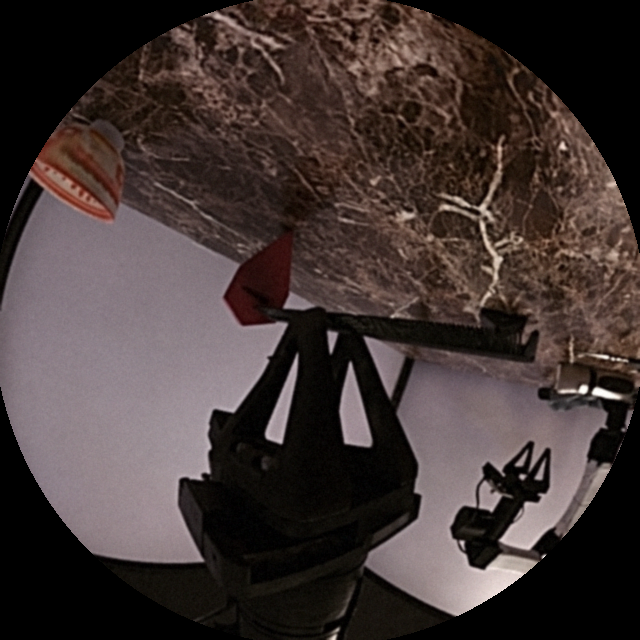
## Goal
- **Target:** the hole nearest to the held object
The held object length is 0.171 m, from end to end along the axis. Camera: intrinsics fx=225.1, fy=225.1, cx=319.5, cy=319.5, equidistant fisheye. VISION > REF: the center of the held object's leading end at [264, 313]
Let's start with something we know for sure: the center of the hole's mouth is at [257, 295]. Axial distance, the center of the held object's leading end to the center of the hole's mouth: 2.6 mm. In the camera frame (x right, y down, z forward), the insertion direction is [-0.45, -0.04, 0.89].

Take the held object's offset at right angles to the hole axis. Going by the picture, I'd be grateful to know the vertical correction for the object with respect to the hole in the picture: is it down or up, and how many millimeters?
Up, 15 mm
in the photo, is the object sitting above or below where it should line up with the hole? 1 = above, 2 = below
2
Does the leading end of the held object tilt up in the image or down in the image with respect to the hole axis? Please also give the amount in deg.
2° up
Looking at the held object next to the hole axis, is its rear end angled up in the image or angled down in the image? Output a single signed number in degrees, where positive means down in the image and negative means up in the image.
2
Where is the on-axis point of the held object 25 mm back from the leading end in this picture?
[277, 314]
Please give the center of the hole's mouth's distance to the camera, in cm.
18.4 cm
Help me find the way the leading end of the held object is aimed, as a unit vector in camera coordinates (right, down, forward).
[-0.59, -0.07, 0.80]
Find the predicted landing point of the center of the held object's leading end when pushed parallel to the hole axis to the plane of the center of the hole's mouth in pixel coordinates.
[263, 313]
